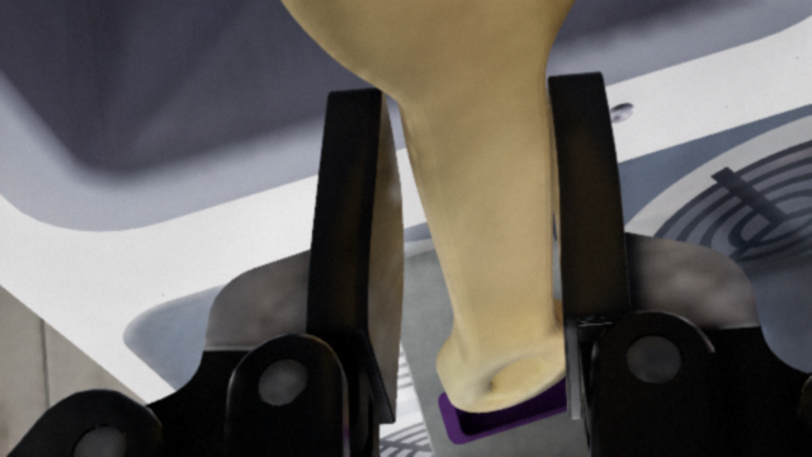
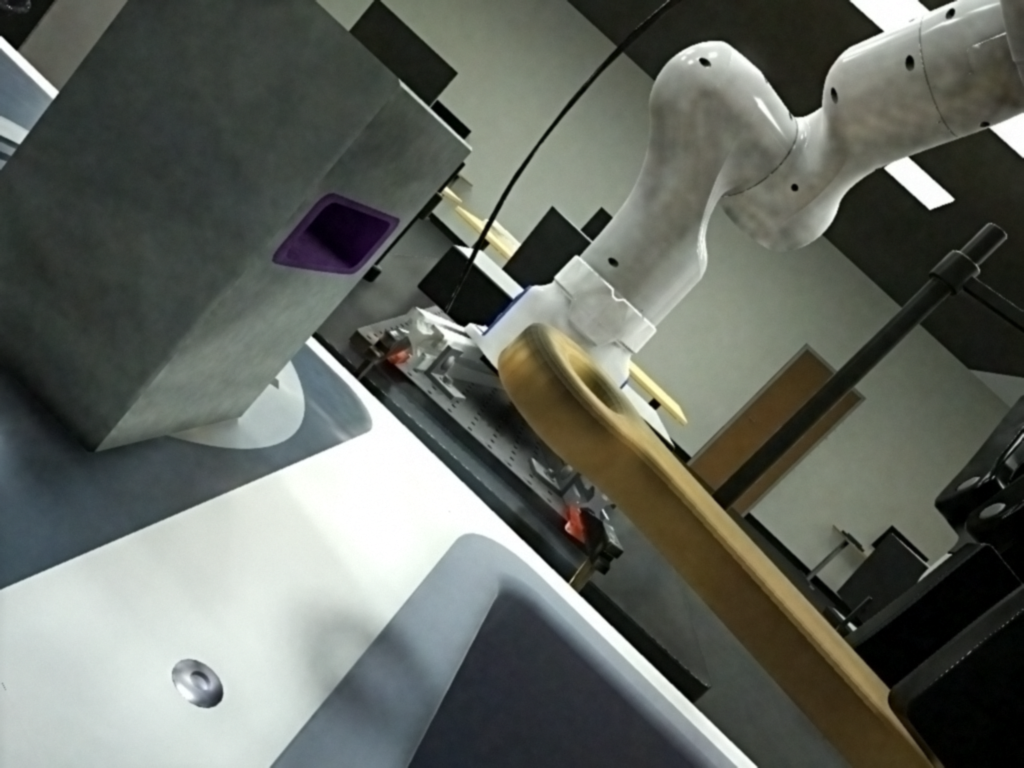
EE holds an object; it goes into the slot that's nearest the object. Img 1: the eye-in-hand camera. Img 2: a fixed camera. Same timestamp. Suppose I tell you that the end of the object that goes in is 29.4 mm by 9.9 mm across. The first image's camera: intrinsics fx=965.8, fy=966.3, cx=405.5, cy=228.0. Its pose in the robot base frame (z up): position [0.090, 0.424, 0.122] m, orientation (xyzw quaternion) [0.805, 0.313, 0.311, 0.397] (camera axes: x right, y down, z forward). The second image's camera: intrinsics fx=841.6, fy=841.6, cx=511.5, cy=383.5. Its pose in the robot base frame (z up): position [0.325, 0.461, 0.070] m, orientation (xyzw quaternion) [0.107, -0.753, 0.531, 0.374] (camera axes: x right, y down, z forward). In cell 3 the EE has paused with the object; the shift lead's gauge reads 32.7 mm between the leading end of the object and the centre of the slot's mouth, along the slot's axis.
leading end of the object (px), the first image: (514, 385)
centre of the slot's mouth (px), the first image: (517, 396)
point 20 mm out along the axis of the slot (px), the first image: (514, 368)
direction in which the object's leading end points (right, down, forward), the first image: [0.15, 0.55, 0.82]
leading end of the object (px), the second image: (516, 336)
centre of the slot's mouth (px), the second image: (342, 239)
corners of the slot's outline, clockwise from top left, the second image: (330, 200), (393, 223), (352, 270), (280, 258)
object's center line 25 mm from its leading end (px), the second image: (615, 450)
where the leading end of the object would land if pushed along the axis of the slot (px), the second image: (377, 204)
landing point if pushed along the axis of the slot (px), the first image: (520, 430)
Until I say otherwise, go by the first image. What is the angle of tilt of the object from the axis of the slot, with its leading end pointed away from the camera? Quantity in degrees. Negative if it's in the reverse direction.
-5
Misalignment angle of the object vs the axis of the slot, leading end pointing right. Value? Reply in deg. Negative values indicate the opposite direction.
1
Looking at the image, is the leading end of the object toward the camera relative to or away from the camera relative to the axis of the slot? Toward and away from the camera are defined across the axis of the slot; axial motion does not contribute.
toward
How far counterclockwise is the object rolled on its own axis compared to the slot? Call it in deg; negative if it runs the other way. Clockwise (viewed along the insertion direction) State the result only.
6
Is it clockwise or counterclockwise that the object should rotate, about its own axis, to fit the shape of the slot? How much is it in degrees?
6° clockwise
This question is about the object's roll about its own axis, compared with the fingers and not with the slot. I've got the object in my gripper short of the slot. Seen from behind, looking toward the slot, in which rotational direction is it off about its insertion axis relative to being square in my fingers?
Counter-clockwise
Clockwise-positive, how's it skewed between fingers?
-21°
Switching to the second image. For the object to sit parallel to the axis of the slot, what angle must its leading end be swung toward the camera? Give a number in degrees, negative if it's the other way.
0
